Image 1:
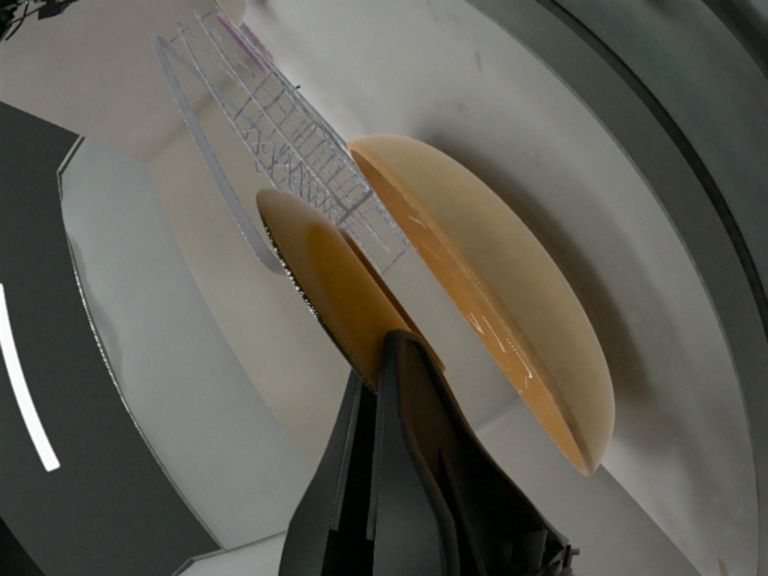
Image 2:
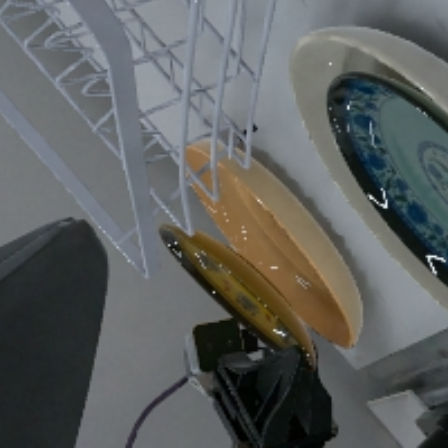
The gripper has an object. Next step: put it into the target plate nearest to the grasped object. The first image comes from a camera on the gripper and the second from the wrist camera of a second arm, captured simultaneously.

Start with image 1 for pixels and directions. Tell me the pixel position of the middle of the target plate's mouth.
(467, 310)
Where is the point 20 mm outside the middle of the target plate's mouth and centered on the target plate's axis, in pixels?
(435, 333)
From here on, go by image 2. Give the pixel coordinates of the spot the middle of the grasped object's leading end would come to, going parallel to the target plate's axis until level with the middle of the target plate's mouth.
(281, 257)
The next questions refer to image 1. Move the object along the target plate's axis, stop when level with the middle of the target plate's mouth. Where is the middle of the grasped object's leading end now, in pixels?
(436, 266)
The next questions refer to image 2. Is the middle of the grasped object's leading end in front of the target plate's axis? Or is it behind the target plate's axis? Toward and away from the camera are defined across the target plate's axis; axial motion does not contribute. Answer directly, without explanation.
in front
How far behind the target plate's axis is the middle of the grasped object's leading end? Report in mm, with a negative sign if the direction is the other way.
-27
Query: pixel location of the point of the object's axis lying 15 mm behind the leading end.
(239, 295)
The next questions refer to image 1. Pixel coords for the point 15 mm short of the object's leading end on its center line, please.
(368, 316)
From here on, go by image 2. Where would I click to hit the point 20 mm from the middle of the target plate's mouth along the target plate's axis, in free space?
(243, 266)
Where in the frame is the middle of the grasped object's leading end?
(254, 279)
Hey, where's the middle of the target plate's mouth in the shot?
(264, 249)
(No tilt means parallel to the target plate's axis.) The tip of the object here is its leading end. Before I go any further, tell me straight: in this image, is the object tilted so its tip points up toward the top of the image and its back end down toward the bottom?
Yes
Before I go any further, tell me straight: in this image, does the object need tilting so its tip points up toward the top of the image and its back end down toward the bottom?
No
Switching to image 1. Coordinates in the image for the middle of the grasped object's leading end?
(394, 297)
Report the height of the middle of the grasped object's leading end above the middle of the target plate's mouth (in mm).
25
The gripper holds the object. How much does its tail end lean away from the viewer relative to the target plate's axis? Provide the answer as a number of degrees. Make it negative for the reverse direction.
-7
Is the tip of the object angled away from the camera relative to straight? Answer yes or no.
yes
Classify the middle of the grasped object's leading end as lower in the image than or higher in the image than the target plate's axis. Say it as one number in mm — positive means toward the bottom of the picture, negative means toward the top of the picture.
-26
